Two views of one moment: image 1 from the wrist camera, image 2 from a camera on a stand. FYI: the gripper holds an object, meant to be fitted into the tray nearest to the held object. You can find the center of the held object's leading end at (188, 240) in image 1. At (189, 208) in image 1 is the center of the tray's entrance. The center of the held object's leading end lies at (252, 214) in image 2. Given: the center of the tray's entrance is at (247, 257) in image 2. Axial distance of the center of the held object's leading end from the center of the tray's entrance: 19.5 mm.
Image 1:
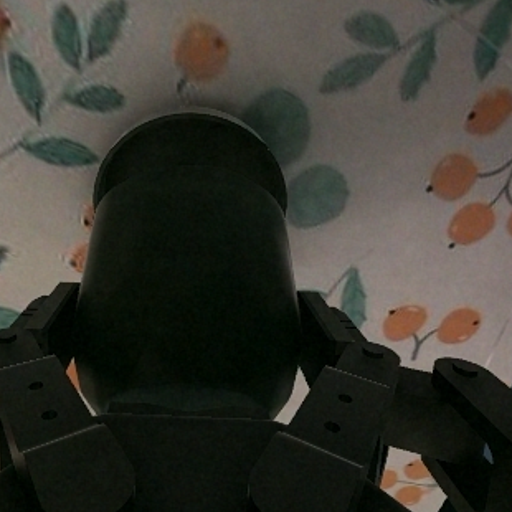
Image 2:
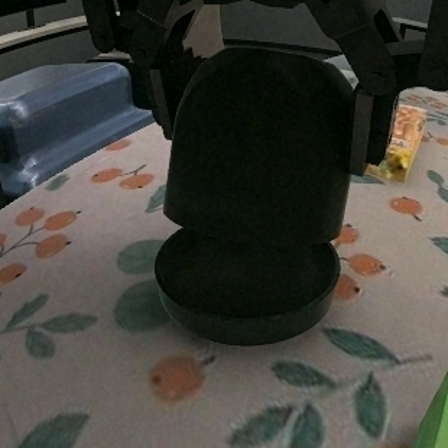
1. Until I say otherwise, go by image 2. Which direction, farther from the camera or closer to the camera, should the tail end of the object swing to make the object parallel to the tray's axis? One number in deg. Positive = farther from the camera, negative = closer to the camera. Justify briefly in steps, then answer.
If it were straight, the object would be seen about 60° from end-on
It's seen about 75° from end-on
Its tail end leans 75 - 60 = 15° farther from the camera, so its leading end points closer to the camera
Answer: -15
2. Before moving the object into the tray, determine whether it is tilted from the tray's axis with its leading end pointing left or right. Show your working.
Leading end at (252, 214)
50 mm back along its center line: (272, 99)
If it were straight, that would be at (258, 102)
The difference has a component of 14.0 px right
At about 2.58 px/mm, that's 14.0 / 2.58 = 5.4 mm
Its tail end leans asin(5.4 / 50) = 6° that way, so its leading end points left
Answer: left
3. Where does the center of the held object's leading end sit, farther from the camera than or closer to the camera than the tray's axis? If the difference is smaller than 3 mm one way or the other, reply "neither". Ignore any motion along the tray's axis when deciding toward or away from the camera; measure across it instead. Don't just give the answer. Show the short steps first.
Image 2: leading end at (252, 214), tray at (247, 257)
Image 1: leading end at (188, 240), tray at (189, 208)
Let g be the gap along the axis, d the offset away from image 2's camera, and s the offset to the right in image 2
s ≈ 1.8 mm
In image 2 it looks 18.2 mm out along the axis: 0.82 g + 0.58 d = 18.2
In image 1 it looks 12.9 mm out along the axis: 0.46 g + 0.83 d + 0.33 s = 12.9
Solving: g = 19.3 mm, d = 4.2 mm
Answer: farther
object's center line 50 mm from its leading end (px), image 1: (186, 360)
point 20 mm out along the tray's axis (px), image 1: (189, 231)
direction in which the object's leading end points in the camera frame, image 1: [0.03, -0.67, 0.75]
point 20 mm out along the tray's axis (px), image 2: (248, 218)
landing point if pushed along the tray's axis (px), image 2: (251, 251)
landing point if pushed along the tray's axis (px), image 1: (189, 217)
